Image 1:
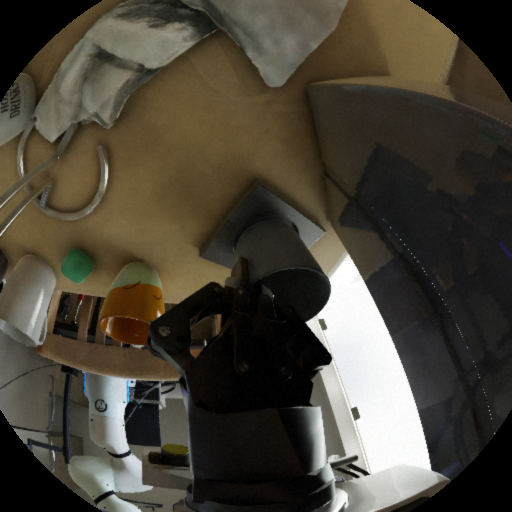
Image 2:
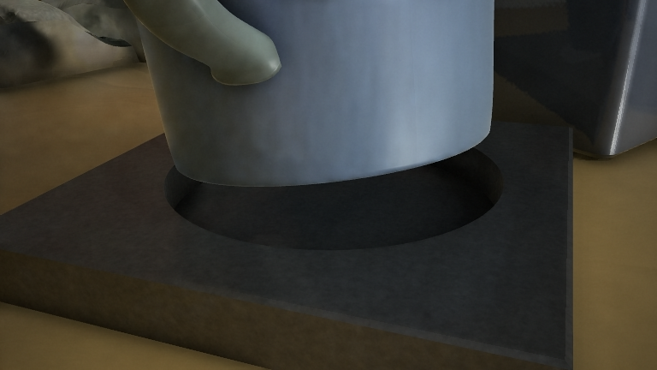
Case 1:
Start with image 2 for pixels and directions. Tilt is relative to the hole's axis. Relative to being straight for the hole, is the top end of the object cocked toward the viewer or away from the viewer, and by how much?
Away from the viewer, 7°
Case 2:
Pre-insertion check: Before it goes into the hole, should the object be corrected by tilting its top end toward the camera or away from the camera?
Its top end should be tilted 7° toward the camera.
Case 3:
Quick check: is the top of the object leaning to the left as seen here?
Yes.
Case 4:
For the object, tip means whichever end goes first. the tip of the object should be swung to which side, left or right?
left
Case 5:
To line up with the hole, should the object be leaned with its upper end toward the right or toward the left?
Its upper end should be leaned toward the right.
